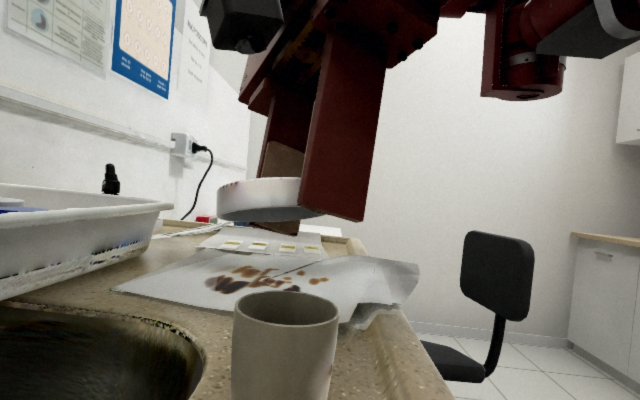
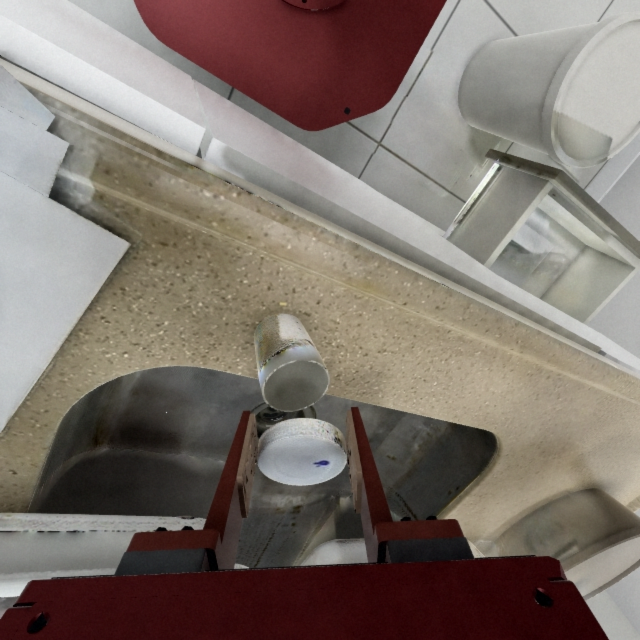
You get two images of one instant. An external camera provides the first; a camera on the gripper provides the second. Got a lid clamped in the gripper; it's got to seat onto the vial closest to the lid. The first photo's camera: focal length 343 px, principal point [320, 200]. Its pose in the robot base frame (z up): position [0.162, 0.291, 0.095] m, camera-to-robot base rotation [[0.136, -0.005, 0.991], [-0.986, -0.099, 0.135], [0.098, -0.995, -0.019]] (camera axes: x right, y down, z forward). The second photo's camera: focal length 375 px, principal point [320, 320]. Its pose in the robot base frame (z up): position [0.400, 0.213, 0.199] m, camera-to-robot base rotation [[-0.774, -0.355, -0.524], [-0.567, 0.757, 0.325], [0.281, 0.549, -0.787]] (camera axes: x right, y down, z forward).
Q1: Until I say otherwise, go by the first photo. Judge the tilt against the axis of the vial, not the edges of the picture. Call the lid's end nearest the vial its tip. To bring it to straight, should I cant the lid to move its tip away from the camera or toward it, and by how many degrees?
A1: Tip away from the camera, 11.7°
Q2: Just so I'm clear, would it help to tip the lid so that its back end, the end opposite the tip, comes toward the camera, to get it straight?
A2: Yes
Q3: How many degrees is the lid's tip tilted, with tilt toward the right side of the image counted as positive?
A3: 8.2°
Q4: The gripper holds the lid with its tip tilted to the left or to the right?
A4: The tip is tilted to the right.
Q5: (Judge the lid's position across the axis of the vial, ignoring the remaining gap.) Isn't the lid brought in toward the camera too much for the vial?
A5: No
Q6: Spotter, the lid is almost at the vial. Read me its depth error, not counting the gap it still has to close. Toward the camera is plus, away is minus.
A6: -2 mm
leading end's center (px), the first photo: [275, 215]
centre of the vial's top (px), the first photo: [288, 305]
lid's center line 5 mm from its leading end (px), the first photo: [274, 202]
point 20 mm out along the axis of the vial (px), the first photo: [293, 252]
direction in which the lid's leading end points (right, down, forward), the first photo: [0.06, 0.98, -0.17]
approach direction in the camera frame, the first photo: [-0.10, 1.00, 0.02]
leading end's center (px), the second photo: [302, 444]
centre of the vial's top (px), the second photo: [296, 387]
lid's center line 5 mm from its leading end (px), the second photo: [302, 453]
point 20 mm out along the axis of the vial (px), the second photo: [305, 414]
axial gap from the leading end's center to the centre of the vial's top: 33 mm
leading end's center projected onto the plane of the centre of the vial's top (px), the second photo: [288, 397]
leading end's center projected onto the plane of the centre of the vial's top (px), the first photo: [267, 301]
